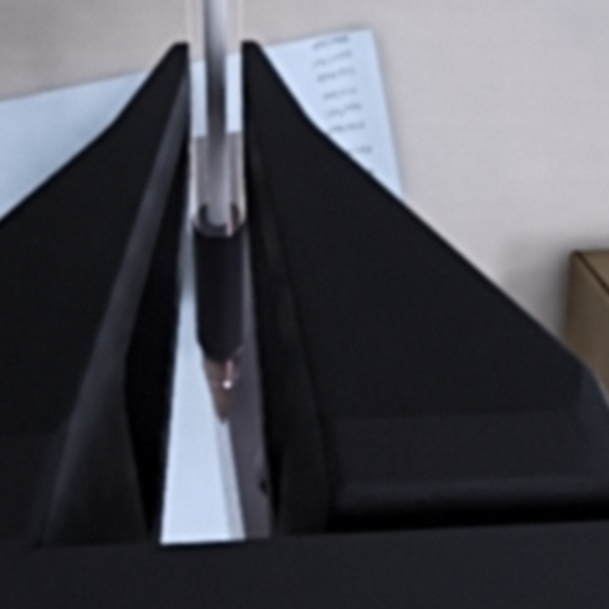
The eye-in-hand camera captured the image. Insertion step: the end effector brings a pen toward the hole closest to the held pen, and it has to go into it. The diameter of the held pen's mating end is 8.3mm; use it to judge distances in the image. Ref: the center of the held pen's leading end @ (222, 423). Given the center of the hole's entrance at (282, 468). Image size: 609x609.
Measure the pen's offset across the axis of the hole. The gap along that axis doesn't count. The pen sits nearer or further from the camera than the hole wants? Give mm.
Further, 6.1 mm.

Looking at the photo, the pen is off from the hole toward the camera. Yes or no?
No

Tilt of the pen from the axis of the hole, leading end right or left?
right

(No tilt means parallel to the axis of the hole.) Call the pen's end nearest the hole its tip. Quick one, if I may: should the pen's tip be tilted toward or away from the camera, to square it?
Away

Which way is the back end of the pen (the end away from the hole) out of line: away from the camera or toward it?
Away from the camera

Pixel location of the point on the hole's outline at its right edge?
(309, 471)

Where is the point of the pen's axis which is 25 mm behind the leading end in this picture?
(220, 332)

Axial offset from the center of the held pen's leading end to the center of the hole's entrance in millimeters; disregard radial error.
1.4 mm

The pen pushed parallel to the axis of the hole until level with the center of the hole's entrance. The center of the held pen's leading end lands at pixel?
(222, 426)

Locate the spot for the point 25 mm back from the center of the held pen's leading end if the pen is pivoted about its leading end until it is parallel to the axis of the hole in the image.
(223, 361)
